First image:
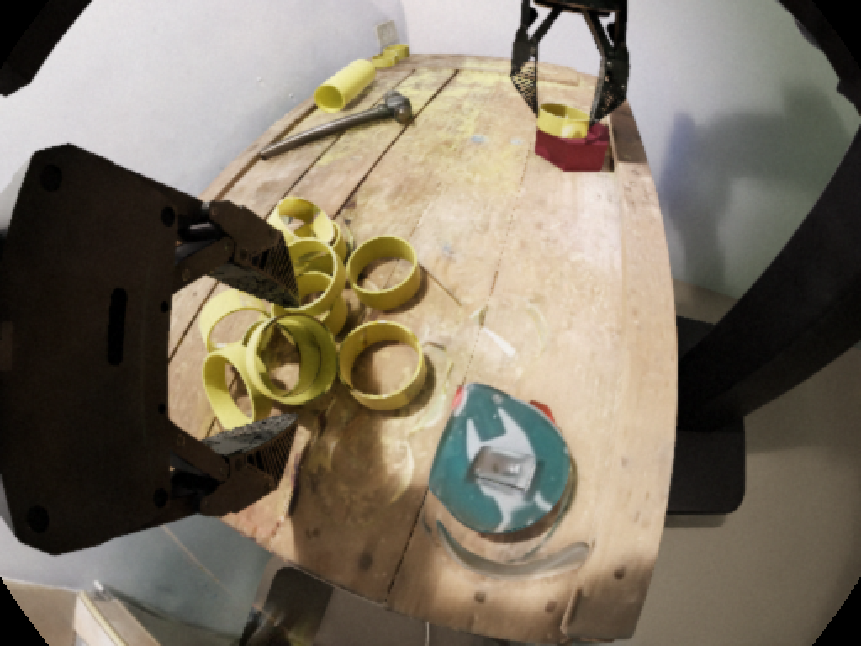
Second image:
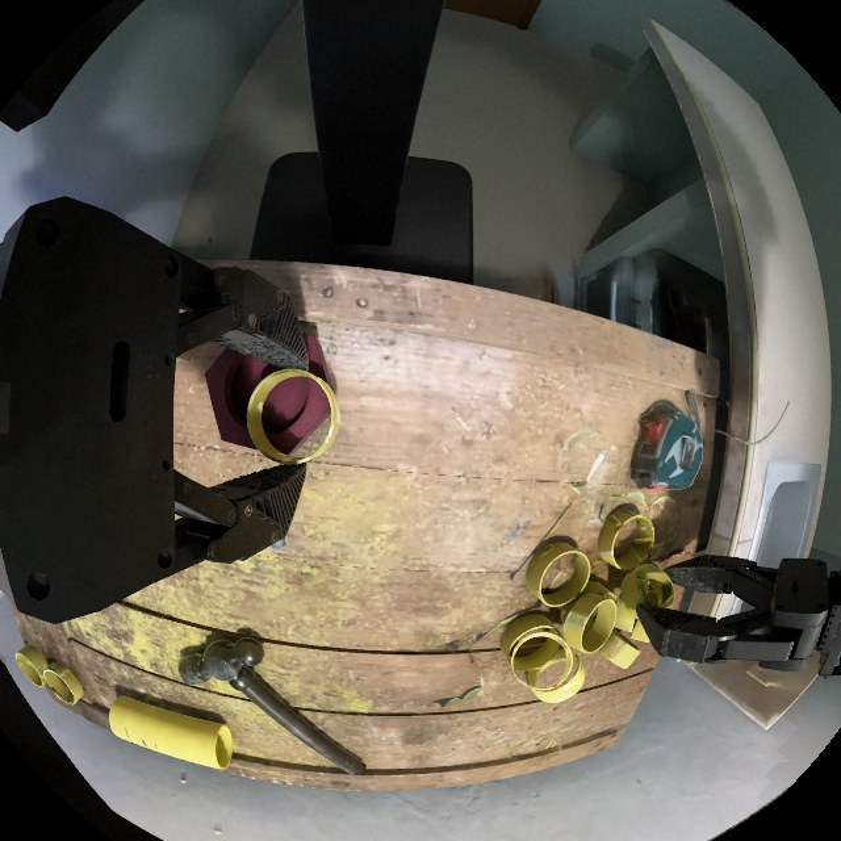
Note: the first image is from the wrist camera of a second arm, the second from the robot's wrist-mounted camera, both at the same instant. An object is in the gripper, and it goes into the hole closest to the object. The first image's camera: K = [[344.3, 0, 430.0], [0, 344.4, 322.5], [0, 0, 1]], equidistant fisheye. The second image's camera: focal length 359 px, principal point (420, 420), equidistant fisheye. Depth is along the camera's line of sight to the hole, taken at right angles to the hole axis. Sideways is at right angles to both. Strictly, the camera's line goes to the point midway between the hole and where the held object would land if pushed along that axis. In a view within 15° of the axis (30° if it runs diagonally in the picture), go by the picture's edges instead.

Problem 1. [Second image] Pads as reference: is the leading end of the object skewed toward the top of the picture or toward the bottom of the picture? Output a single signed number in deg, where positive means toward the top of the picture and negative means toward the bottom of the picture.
0

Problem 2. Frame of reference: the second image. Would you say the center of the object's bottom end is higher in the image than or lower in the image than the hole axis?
Lower

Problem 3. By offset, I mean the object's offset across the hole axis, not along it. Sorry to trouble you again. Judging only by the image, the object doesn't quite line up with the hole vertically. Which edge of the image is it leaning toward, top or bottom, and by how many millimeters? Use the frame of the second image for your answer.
Bottom, 17.3 mm
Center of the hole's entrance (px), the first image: (575, 126)
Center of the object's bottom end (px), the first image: (561, 129)
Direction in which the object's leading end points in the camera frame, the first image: [0.05, 0.57, 0.82]
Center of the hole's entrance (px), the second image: (265, 388)
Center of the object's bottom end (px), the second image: (298, 416)
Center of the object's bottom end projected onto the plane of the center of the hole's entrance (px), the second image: (299, 416)
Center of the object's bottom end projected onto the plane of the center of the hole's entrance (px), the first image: (561, 132)
